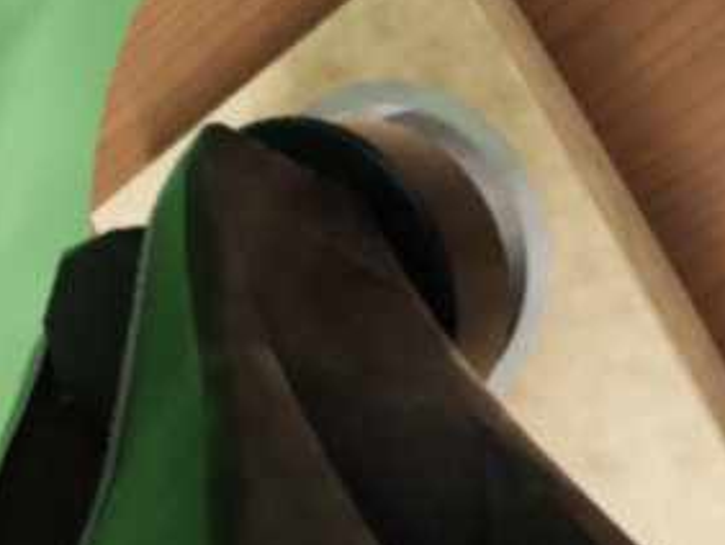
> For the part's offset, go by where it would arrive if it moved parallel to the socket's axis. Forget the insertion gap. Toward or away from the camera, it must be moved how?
Away from the camera

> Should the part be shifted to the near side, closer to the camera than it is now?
No

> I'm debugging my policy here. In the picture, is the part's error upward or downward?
Downward
